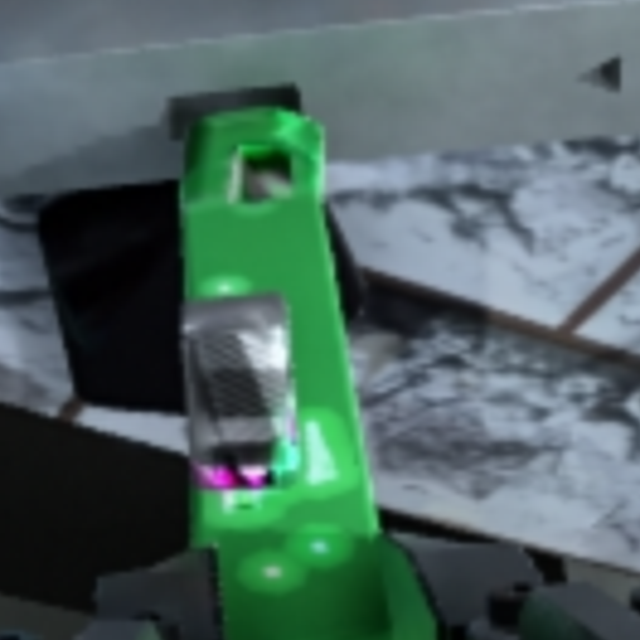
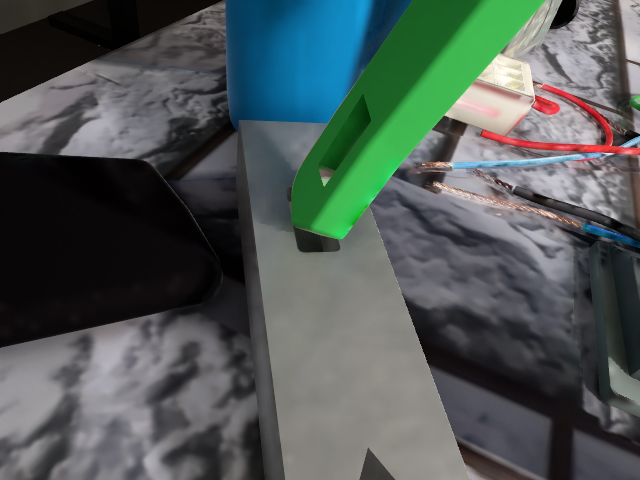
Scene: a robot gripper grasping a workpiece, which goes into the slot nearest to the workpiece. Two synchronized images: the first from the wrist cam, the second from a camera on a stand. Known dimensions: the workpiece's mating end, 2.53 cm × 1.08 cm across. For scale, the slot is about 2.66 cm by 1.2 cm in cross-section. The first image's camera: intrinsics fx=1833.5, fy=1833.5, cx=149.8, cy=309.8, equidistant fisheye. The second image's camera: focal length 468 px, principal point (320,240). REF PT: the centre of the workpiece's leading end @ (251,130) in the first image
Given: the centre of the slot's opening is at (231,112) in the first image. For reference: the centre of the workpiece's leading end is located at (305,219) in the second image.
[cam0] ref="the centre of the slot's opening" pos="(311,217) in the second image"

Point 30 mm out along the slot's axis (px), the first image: (236,235)
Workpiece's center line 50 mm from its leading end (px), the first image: (258,265)
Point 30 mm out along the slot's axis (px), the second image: (330,129)
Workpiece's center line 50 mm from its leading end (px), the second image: (419,68)
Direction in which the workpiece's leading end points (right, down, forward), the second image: [-0.51, 0.62, 0.60]
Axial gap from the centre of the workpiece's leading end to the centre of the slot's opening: 3 mm
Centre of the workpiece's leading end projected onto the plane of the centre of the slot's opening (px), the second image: (304,225)
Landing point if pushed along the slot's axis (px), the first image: (250,120)

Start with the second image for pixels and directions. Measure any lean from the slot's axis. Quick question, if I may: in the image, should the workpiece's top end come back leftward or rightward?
It should come back 20° leftward.

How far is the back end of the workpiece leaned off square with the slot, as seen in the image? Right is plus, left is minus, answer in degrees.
20°

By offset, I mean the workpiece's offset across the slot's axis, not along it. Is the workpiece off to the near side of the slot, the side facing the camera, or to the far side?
near

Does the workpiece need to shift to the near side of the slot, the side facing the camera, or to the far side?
far

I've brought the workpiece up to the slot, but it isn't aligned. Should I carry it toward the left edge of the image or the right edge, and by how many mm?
The right edge, 2 mm

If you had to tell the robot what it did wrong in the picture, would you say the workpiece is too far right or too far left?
I'd say it's too far left.

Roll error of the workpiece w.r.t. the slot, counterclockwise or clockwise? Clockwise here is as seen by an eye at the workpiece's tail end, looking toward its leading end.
Clockwise

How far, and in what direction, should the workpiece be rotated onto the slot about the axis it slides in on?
4 degrees counterclockwise

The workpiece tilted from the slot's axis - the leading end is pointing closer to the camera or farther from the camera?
Closer

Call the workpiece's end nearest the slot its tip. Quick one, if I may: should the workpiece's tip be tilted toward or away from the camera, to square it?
Away

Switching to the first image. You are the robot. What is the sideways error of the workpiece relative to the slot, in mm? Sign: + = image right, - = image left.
+4 mm

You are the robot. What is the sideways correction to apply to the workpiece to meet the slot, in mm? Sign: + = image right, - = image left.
-4 mm
